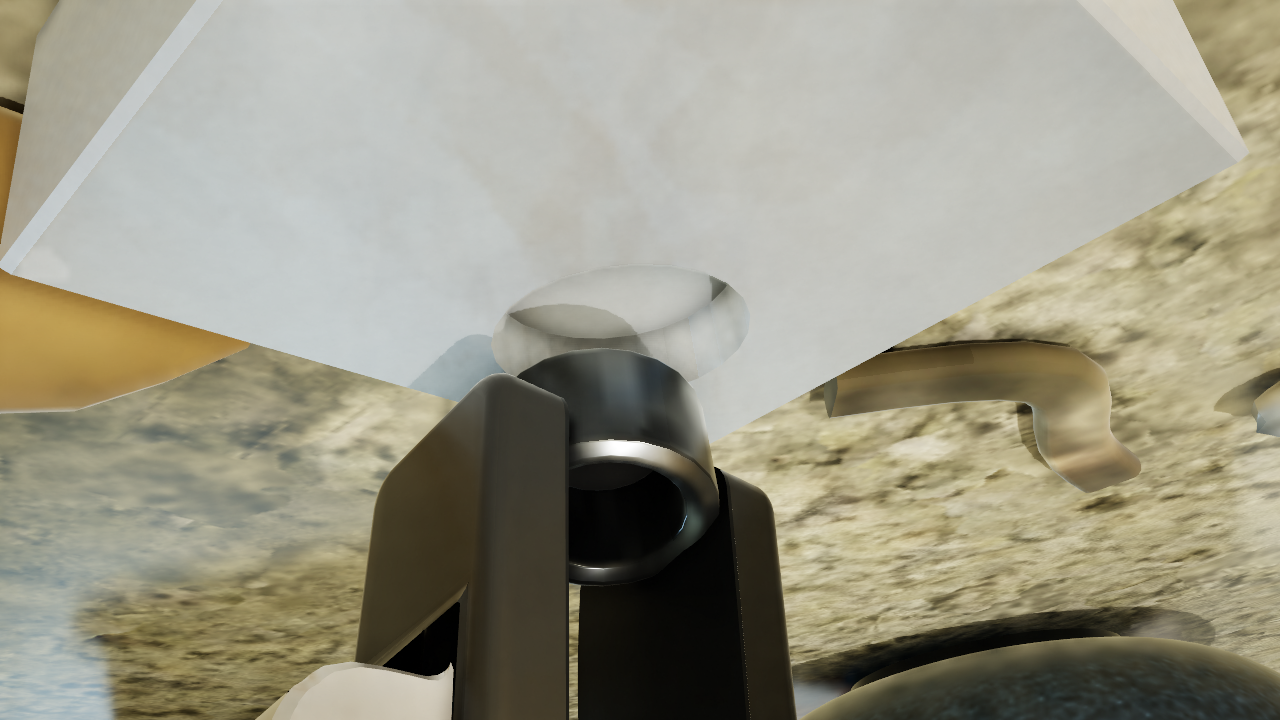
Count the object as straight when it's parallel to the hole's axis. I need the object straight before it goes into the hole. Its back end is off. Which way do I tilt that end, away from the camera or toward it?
Away from the camera.
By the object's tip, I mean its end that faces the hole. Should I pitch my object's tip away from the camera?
No.
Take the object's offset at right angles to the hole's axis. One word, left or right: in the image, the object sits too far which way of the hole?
left
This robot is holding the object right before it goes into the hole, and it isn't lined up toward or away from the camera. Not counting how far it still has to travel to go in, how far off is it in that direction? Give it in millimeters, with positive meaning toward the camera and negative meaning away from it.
-6 mm
